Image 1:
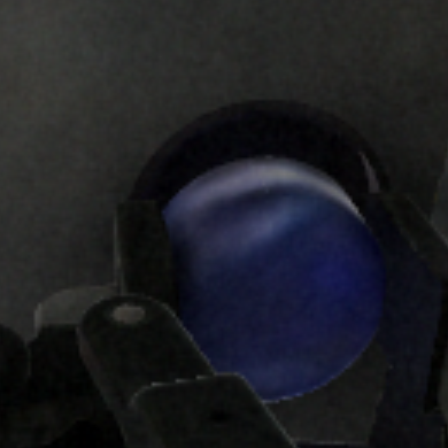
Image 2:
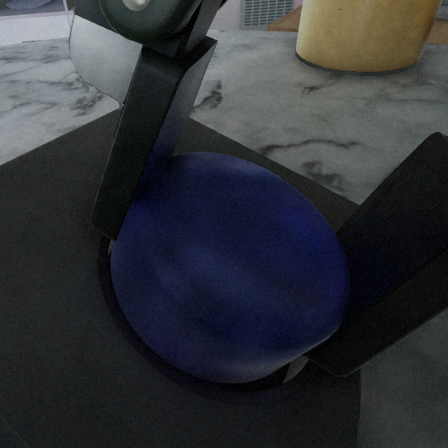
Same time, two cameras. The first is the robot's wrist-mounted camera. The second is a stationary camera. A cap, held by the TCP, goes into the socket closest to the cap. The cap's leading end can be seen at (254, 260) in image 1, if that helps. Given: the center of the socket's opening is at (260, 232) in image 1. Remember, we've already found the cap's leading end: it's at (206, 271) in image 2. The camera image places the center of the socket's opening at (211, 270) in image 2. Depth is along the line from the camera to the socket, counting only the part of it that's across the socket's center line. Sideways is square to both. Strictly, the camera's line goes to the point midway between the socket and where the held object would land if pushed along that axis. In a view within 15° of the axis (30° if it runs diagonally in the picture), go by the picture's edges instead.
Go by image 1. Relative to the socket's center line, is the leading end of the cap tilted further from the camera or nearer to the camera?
Nearer
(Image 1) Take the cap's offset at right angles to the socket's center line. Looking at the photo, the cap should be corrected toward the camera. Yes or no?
Yes
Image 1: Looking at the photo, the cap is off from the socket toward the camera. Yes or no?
No
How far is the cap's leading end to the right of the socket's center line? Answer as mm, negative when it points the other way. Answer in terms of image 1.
-2.4
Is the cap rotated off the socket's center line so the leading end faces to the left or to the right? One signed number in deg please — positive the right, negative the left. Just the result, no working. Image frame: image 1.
-1
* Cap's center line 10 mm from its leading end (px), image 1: (265, 289)
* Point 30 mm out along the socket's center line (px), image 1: (289, 316)
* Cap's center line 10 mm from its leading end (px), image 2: (226, 241)
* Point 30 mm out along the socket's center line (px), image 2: (276, 159)
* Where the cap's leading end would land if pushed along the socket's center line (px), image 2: (201, 280)
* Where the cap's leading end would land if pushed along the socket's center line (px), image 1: (252, 252)
